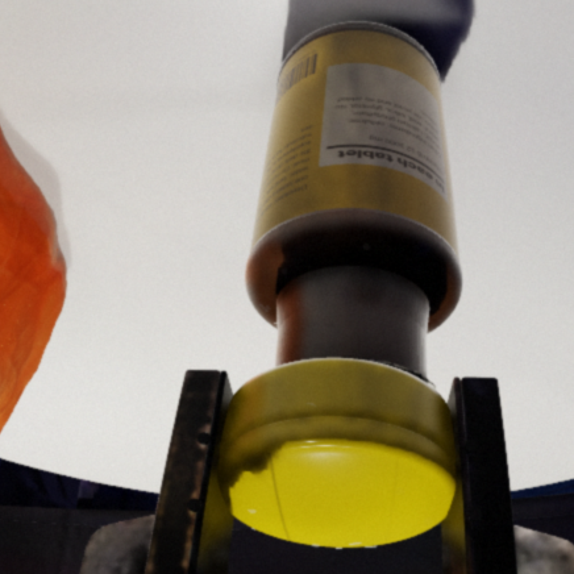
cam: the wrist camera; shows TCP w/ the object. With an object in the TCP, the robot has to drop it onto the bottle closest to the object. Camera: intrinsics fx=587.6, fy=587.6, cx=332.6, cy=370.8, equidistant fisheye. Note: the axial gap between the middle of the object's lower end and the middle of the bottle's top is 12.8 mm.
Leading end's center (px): (339, 430)
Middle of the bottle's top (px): (349, 398)
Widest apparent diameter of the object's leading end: 226 px
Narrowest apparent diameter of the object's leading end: 125 px
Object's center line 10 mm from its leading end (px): (336, 480)
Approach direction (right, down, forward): [0.04, -0.90, 0.43]
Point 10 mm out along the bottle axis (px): (348, 444)
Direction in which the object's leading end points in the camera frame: [0.04, -0.78, 0.62]
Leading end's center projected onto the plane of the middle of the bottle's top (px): (341, 365)

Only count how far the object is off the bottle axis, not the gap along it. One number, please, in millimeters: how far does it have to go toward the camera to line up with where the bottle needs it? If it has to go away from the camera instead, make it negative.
-16.1 mm

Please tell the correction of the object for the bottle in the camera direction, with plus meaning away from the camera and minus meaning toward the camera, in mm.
+16.1 mm

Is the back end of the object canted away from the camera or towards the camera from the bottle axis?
Towards
